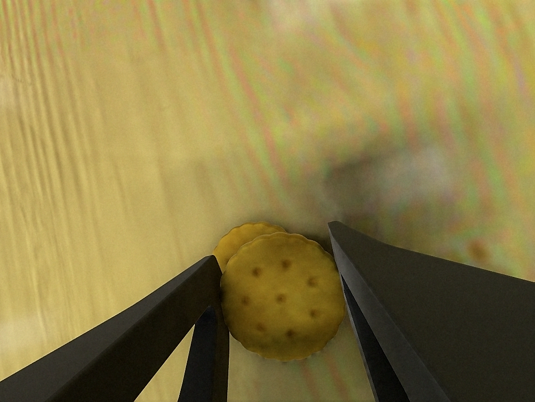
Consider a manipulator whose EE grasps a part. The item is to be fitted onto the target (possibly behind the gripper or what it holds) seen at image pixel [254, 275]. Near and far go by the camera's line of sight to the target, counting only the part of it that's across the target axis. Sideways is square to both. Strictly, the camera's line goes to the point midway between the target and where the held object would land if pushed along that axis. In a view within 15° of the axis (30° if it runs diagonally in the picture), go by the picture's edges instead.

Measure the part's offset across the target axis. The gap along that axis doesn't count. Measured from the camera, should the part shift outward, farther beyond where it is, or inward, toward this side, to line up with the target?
Outward
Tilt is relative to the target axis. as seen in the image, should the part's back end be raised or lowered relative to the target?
it should be raised.
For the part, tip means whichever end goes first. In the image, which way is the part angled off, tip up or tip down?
Tip up
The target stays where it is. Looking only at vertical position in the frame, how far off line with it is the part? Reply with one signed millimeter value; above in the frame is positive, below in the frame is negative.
-8.5 mm
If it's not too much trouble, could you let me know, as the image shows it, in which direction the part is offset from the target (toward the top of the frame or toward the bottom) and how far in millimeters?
Toward the bottom of the frame, 8.5 mm
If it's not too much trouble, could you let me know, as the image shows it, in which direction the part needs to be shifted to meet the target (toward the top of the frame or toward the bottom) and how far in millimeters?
Toward the top of the frame, 8.5 mm
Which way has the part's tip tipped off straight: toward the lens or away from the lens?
Away from the lens, by 10°.
